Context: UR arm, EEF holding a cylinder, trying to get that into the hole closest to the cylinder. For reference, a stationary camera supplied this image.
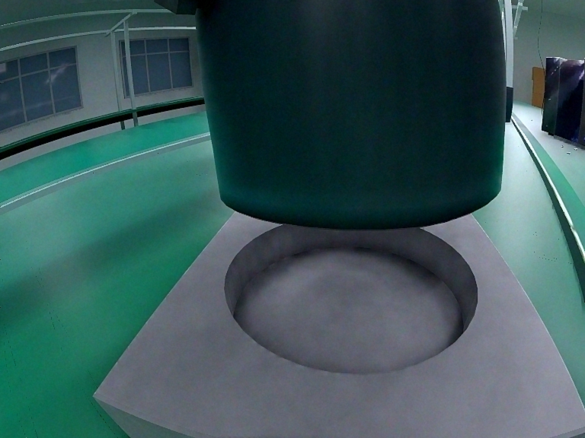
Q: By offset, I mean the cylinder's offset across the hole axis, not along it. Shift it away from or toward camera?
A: Toward
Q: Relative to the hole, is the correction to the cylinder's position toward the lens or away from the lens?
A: Toward the lens
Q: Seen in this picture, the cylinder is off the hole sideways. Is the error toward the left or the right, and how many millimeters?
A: Toward the right, 1 mm
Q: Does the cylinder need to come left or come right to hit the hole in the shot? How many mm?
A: Left, 1 mm
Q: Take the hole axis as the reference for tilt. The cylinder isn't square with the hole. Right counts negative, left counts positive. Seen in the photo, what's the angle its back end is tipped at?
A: 4°
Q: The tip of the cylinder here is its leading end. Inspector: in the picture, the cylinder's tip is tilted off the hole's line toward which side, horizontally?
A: Right
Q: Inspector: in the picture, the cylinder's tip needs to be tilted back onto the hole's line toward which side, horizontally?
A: Left
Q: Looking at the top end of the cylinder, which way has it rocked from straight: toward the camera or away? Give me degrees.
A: Away from the camera, 5°
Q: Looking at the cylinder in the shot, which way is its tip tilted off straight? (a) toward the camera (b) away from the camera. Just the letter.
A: a
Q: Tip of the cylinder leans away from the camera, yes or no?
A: No
